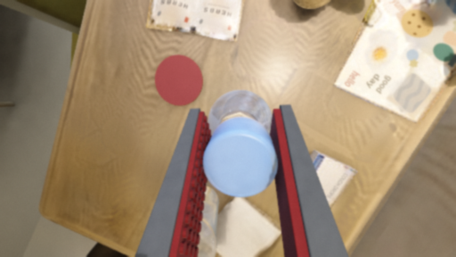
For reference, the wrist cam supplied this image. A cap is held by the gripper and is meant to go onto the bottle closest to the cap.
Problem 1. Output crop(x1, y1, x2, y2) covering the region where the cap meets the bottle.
crop(180, 80, 280, 180)
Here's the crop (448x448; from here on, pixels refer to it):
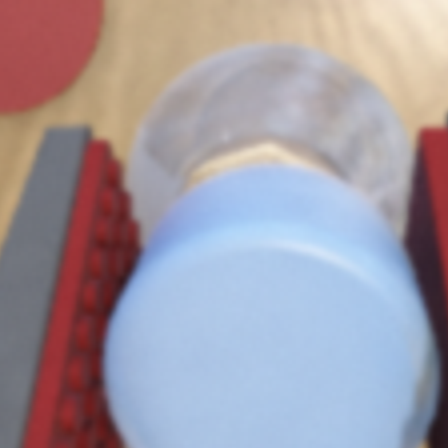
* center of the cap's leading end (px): (273, 293)
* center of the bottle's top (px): (257, 251)
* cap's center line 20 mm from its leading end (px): (267, 376)
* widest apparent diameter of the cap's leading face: 273 px
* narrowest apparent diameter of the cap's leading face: 251 px
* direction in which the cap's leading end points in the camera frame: [0.10, -0.29, 0.95]
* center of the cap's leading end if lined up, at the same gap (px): (252, 275)
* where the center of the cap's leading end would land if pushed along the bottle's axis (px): (275, 267)
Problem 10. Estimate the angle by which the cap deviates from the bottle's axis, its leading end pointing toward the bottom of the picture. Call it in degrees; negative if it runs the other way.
-8
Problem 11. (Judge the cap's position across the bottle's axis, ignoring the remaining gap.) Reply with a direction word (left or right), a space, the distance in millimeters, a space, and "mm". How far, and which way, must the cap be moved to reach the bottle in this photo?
left 2.5 mm
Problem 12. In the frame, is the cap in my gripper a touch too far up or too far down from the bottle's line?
down
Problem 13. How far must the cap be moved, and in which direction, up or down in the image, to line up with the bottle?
2.1 mm up
